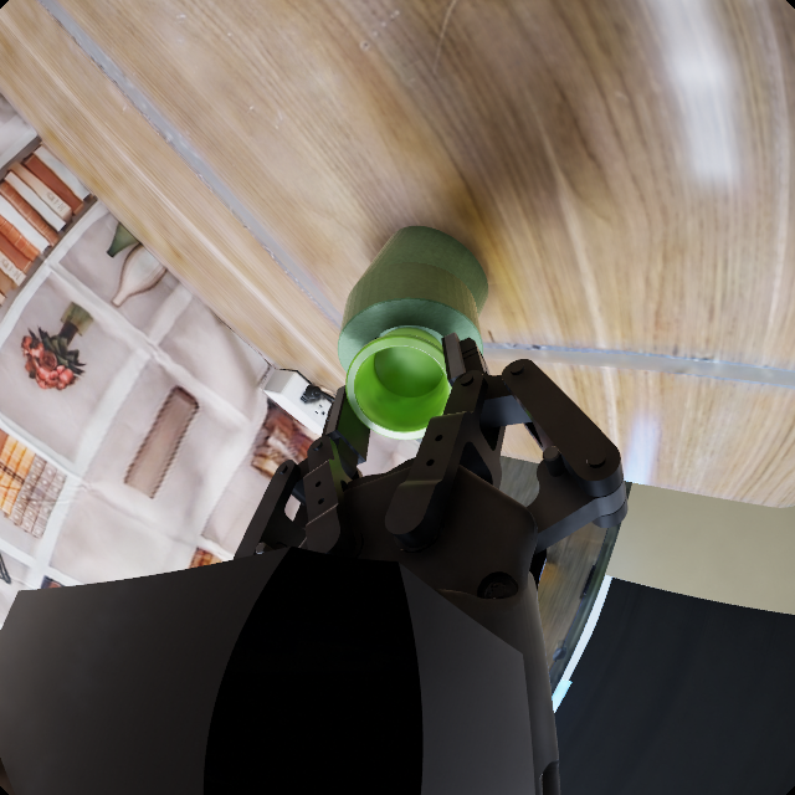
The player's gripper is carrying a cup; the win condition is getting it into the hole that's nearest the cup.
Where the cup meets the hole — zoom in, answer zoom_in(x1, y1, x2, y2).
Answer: zoom_in(320, 270, 520, 470)
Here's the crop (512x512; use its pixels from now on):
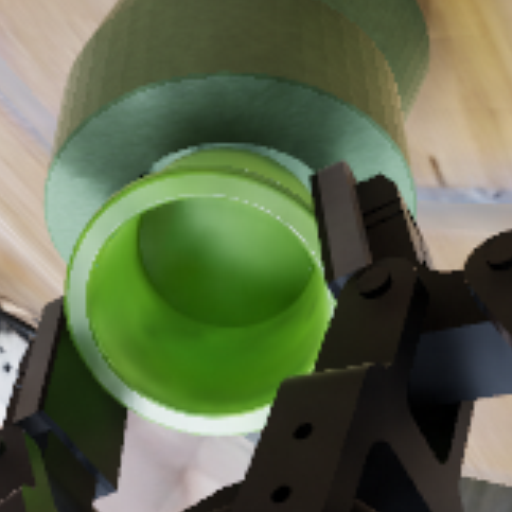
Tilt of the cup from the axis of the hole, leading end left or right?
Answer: Right
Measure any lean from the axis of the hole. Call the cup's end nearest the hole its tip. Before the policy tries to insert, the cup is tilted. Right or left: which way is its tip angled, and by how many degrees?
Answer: Right, 6 degrees
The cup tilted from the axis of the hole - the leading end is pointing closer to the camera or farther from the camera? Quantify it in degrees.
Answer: 26° farther
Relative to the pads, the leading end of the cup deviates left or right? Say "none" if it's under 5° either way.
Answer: none
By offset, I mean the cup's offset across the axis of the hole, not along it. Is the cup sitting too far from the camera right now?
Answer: No
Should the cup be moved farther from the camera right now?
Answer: Yes
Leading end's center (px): (227, 240)
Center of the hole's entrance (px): (229, 222)
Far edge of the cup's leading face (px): (222, 327)
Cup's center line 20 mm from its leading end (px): (216, 278)
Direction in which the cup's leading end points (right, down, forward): [0.13, -0.44, 0.89]
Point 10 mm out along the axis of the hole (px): (229, 256)
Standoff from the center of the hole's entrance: 12.4 mm
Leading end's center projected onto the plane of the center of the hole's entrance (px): (228, 197)
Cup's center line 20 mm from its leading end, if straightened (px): (226, 316)
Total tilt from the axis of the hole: 27°
